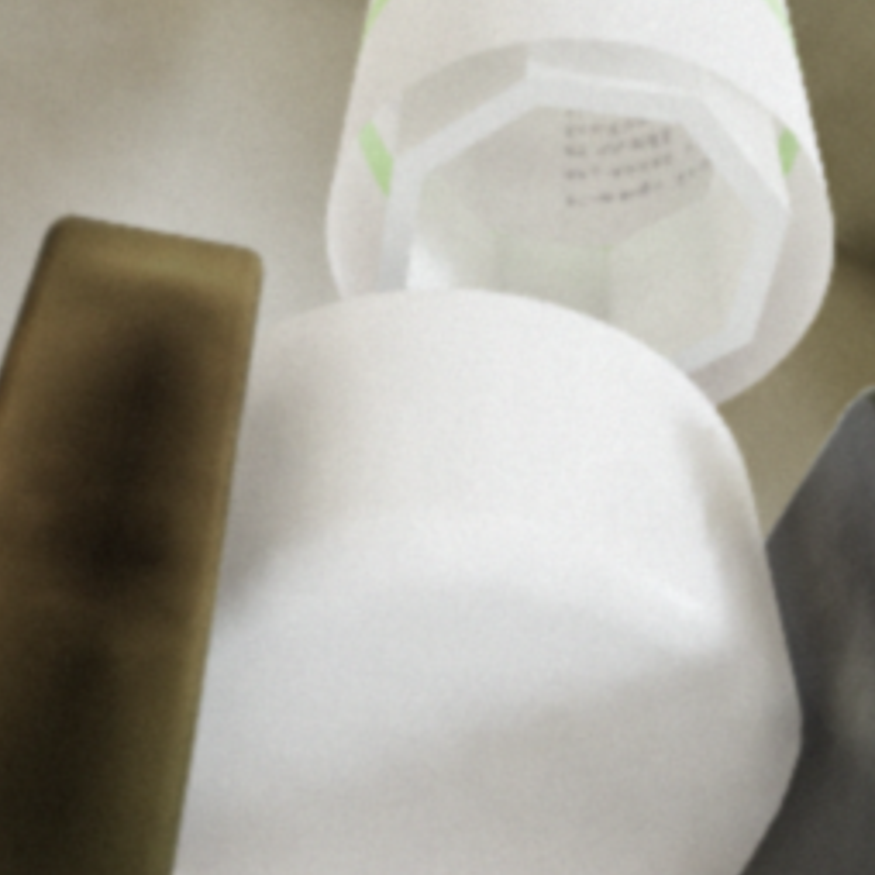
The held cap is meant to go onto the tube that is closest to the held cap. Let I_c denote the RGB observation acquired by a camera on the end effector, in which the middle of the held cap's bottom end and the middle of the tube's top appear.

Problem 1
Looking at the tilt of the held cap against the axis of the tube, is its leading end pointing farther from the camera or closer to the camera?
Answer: Farther

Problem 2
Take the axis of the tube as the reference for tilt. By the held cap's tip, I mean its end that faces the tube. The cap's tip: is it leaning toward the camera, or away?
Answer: away

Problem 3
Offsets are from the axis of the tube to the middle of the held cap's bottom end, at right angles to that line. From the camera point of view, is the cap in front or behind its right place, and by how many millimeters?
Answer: Behind, 3.4 mm

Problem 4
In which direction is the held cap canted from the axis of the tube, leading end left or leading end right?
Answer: Left
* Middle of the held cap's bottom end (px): [452, 524]
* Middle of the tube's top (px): [577, 253]
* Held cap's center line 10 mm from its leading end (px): [454, 712]
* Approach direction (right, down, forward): [0.06, -0.60, 0.80]
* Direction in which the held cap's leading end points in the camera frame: [0.01, -0.55, 0.84]
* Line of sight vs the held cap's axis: 42.2°
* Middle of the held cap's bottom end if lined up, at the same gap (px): [584, 468]
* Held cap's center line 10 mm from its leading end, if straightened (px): [440, 723]
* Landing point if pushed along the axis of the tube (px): [465, 308]
